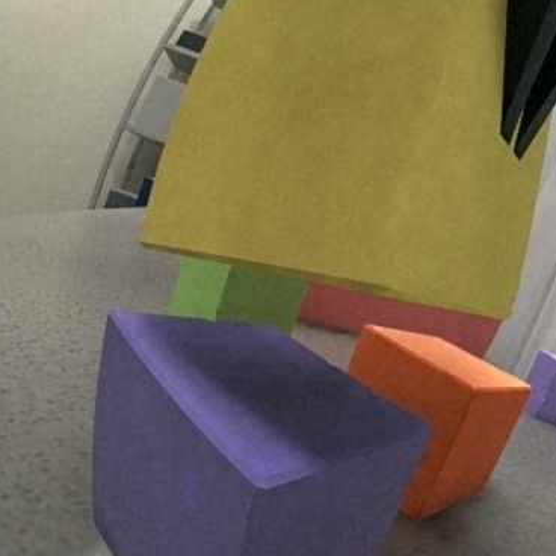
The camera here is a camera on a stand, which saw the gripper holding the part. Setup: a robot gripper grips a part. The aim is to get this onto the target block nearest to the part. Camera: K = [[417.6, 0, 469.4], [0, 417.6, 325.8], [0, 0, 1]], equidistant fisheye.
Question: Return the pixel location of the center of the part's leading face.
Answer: (332, 284)

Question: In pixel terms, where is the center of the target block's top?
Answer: (268, 371)

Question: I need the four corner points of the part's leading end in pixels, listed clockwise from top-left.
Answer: (136, 246), (315, 280), (513, 321), (382, 296)

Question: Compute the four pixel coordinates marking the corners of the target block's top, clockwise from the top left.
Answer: (106, 307), (273, 323), (437, 425), (261, 487)

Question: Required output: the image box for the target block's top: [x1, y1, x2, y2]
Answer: [106, 307, 437, 487]

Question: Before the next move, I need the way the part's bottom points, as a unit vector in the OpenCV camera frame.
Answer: [-0.20, 0.98, 0.03]

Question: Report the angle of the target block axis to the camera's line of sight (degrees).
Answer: 69 deg

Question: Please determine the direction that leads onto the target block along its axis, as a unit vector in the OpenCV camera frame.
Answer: [-0.40, 0.91, 0.09]

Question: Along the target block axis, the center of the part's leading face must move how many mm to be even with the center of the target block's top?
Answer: 20.3 mm

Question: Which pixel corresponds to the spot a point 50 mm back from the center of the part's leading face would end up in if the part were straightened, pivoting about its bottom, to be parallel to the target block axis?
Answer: (440, 54)

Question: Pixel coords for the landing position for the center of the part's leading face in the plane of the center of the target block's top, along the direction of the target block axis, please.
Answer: (297, 381)

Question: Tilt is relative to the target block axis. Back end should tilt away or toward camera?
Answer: toward

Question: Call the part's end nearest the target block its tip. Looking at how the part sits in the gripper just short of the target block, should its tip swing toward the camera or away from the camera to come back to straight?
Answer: Its tip should swing 7° away from the camera.

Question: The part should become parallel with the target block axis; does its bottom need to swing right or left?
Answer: Left

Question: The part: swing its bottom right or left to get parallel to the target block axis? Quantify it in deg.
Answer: Left, 10 deg
